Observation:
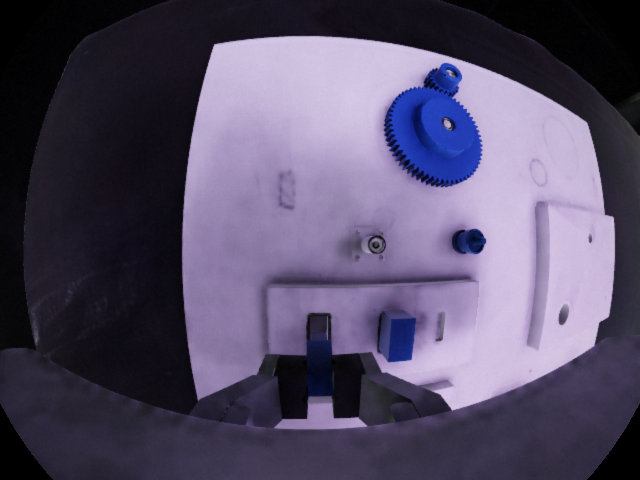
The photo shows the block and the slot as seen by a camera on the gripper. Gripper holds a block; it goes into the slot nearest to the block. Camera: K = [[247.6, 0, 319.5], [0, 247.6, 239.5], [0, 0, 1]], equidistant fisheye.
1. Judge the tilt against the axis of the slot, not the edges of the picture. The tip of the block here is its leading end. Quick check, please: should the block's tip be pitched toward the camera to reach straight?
No
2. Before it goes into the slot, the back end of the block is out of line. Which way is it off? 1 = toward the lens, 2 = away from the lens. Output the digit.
2
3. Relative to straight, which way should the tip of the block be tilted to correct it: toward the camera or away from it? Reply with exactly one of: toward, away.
away
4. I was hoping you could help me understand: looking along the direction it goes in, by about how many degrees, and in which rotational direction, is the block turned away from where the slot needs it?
3° counterclockwise
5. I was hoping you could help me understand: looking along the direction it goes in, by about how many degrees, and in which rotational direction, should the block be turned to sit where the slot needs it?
3° clockwise
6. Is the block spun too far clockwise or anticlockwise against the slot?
anticlockwise
